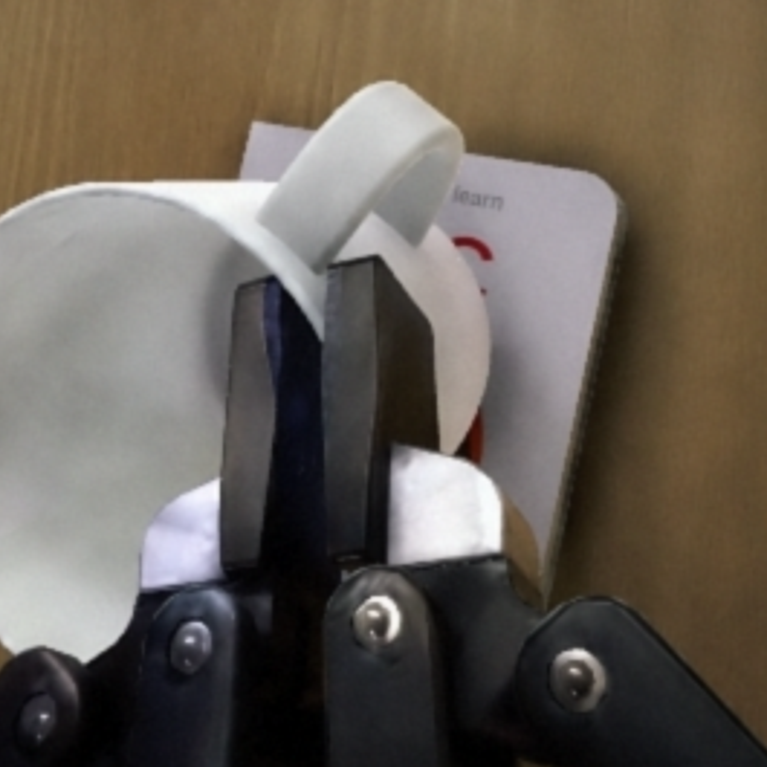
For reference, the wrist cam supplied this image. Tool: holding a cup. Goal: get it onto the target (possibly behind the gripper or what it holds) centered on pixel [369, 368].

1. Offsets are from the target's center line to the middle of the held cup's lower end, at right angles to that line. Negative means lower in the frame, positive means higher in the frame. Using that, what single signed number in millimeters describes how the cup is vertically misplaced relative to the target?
+6 mm

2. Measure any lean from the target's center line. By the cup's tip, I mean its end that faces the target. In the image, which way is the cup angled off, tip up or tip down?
Tip up

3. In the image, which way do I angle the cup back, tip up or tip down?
Tip down

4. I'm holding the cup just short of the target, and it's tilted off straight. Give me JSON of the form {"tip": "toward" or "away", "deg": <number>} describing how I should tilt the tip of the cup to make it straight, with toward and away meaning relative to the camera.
{"tip": "toward", "deg": 5}

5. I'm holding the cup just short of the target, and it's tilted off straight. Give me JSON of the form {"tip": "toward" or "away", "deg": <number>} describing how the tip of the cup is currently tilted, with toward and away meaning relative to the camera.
{"tip": "away", "deg": 5}

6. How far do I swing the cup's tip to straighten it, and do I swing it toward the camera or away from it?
5°, toward the camera

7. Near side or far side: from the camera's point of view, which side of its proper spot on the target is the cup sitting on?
Far side

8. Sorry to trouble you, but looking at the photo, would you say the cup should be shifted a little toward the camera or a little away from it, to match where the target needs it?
toward
